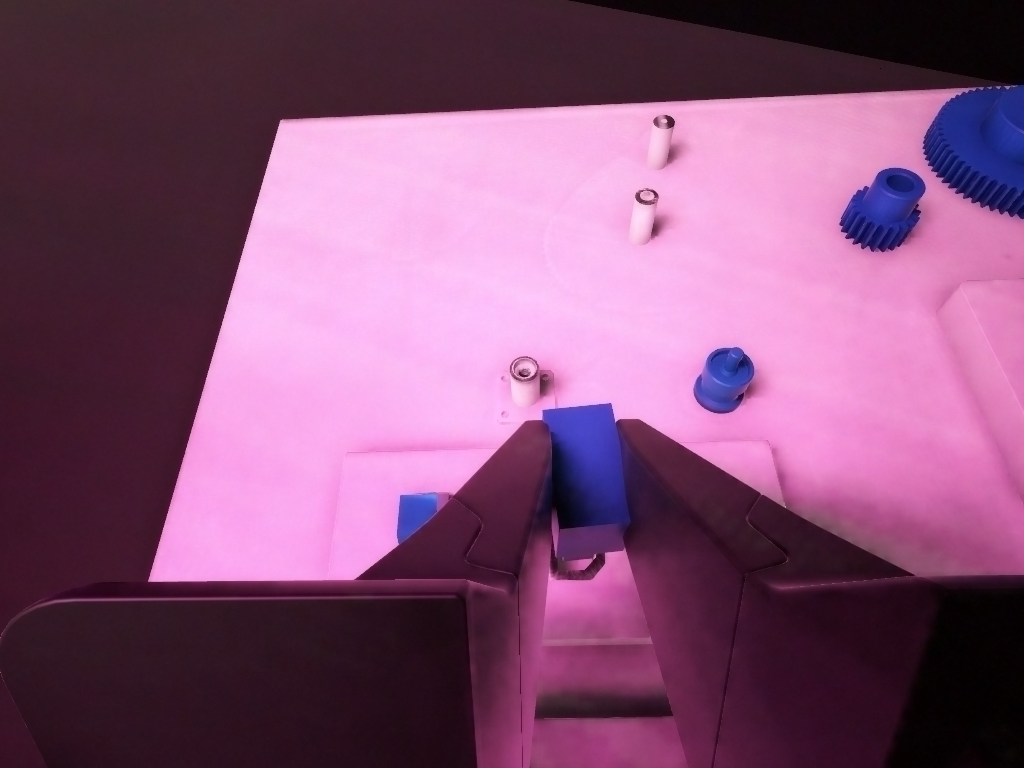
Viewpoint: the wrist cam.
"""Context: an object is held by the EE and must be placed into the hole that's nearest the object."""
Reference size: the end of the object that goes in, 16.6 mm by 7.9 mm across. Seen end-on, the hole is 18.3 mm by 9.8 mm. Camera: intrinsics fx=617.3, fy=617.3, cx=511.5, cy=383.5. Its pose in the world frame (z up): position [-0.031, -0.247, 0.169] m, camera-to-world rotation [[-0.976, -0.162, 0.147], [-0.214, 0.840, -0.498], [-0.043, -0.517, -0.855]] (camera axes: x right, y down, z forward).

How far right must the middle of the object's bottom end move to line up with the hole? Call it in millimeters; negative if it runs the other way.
0
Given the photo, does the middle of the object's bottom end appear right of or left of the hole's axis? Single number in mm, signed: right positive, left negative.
0
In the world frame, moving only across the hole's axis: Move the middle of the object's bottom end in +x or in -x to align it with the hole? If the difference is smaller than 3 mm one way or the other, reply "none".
none
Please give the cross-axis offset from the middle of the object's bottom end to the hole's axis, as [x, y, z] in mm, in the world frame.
[0.0, -7.6, 0.0]
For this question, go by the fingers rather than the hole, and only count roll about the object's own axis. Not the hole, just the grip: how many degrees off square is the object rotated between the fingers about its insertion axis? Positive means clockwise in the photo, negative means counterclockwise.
-6°
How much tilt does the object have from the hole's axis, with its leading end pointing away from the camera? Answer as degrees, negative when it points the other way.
0
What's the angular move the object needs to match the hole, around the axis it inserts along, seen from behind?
5 degrees clockwise
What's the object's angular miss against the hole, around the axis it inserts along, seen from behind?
5 degrees counterclockwise
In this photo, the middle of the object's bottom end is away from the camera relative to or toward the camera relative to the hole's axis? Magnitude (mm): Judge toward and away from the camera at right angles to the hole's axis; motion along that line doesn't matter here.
toward, 8 mm
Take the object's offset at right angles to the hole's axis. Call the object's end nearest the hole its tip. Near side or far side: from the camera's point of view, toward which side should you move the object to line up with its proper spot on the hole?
Far side
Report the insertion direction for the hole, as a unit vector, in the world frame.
[0.00, 0.00, -1.00]
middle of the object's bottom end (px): [576, 517]
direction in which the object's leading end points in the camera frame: [0.03, 0.52, 0.85]
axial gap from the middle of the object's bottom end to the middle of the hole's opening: 34 mm
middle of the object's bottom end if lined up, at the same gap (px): [582, 482]
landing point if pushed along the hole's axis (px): [570, 563]
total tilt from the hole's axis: 1°
